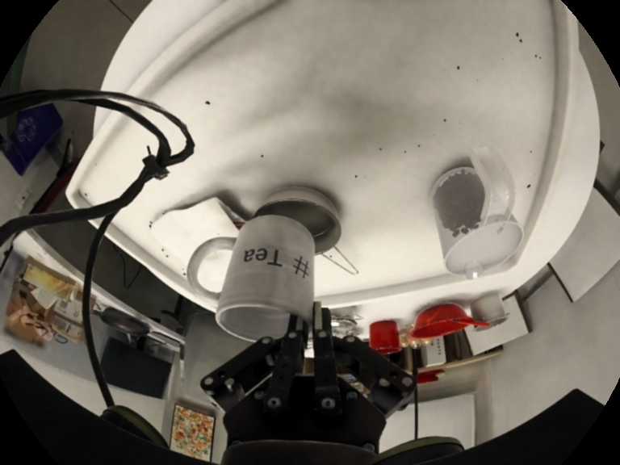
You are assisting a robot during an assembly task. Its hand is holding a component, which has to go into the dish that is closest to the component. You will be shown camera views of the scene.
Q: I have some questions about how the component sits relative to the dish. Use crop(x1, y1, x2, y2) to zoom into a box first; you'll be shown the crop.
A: crop(160, 160, 400, 400)
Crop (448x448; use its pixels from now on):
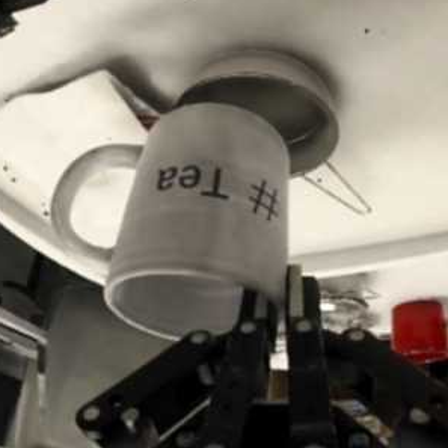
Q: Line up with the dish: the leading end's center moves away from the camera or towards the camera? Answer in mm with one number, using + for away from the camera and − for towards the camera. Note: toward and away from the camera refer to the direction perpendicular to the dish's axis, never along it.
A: -4.2
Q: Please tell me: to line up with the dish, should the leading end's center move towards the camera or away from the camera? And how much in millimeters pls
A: Towards, 4.2 mm
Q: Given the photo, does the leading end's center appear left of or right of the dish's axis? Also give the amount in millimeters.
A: Left, 19.3 mm
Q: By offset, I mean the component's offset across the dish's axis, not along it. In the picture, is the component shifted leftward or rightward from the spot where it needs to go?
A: It's shifted leftward.
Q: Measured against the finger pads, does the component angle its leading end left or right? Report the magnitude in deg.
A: Right, 0.4°
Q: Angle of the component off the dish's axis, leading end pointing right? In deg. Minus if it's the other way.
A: -1.6
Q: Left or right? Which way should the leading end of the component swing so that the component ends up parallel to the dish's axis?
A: Right
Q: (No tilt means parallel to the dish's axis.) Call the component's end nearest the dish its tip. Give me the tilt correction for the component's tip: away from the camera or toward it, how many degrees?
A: Toward the camera, 7.6°
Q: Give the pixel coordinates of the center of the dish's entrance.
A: (254, 135)
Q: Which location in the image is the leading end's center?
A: (216, 157)
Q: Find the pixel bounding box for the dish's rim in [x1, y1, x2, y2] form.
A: [177, 79, 330, 178]
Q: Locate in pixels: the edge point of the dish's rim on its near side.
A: (265, 81)
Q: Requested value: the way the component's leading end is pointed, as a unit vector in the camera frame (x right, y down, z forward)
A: [0.01, -0.69, 0.72]
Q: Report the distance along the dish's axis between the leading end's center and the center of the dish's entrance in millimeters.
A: 16.2 mm
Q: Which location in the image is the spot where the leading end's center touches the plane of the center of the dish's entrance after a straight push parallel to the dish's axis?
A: (220, 134)
